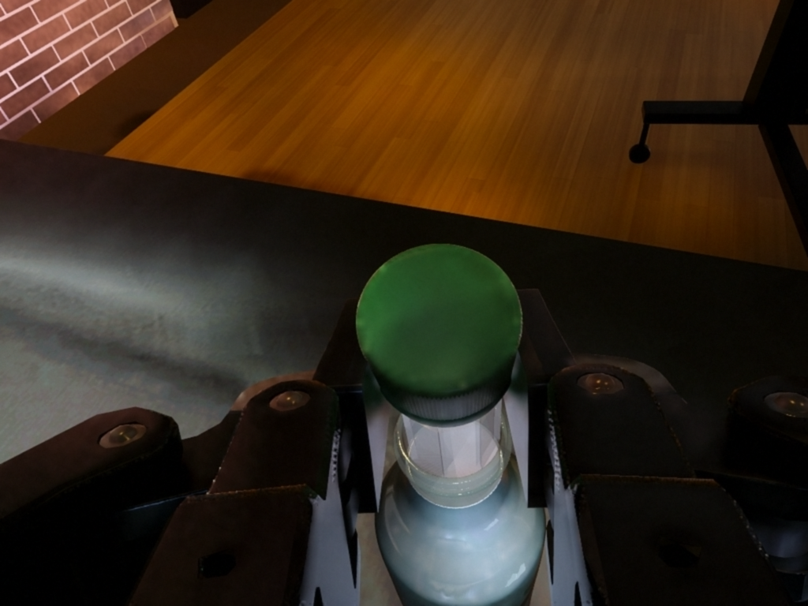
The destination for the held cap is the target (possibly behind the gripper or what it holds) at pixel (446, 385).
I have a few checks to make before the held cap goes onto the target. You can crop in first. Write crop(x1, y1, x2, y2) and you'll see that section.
crop(310, 180, 600, 470)
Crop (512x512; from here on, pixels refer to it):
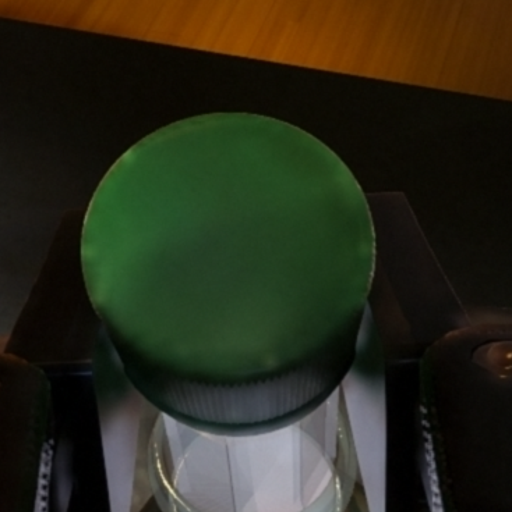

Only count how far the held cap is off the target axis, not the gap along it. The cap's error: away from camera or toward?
Away from the camera.

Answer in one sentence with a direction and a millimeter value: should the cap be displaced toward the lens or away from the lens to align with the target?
It should be displaced 1.7 mm toward the lens.

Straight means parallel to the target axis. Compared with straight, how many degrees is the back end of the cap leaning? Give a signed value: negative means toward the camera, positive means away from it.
-17°
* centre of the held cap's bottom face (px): [236, 318]
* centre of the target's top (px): [241, 361]
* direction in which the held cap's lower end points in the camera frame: [0.10, 0.40, 0.91]
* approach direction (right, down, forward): [0.10, 0.65, 0.75]
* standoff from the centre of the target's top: 5.6 mm
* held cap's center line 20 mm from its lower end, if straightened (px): [225, 189]
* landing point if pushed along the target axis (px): [239, 348]
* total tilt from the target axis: 17 deg
